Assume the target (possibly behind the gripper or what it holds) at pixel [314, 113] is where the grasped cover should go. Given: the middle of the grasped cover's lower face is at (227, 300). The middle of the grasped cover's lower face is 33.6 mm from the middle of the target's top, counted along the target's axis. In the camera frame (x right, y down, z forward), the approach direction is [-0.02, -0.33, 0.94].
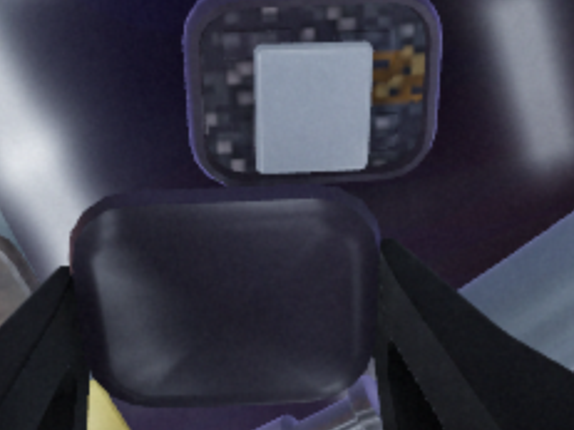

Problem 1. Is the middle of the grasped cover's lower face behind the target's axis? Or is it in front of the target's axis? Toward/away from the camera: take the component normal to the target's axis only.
Behind
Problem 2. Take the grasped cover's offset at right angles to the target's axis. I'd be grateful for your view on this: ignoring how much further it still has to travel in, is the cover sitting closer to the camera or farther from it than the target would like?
farther
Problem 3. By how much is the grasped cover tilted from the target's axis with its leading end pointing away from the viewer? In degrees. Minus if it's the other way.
6.2
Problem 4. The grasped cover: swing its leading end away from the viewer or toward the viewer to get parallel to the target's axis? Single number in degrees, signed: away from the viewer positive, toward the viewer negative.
-6.2
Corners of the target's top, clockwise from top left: (254, 49), (375, 45), (368, 172), (255, 177)
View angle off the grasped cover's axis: 32.7°
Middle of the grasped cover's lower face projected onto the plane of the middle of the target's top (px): (224, 181)
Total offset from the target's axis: 20.2 mm
